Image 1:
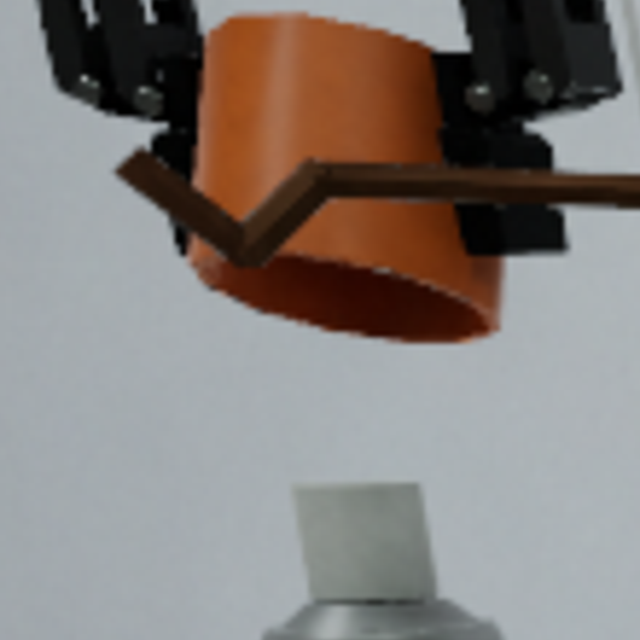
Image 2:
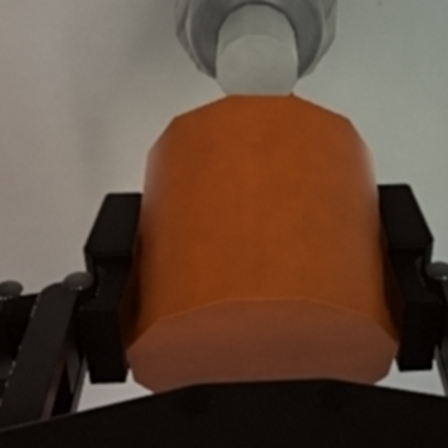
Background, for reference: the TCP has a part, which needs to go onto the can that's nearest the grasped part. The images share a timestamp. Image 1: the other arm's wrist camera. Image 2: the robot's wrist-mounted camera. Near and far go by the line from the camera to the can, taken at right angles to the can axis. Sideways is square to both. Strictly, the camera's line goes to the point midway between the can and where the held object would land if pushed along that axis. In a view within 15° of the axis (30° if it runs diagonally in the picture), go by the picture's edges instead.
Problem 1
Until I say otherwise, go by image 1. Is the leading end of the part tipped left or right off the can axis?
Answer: Left

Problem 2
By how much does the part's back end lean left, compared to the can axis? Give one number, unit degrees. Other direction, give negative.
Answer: -11

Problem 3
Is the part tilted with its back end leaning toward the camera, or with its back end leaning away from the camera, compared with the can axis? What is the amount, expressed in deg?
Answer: Away, 15°

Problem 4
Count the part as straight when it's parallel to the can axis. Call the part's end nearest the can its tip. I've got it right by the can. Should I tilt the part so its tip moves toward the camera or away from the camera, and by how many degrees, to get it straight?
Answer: Tip away from the camera, 15°

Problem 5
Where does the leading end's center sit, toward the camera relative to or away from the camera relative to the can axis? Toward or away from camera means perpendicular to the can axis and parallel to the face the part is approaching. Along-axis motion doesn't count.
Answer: Away

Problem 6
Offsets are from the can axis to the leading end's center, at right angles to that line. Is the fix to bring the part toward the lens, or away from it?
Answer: Toward the lens, 5.6 mm.
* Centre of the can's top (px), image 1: x=356, y=482
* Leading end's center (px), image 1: x=350, y=299
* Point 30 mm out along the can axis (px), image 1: x=323, y=299
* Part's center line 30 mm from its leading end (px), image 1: x=362, y=129
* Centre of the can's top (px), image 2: x=257, y=73
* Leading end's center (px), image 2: x=260, y=170
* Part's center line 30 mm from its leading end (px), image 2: x=262, y=309
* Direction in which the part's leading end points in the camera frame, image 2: [-0.05, -0.76, 0.64]
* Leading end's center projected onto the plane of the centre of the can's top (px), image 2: x=259, y=100
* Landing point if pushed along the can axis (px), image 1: x=382, y=480
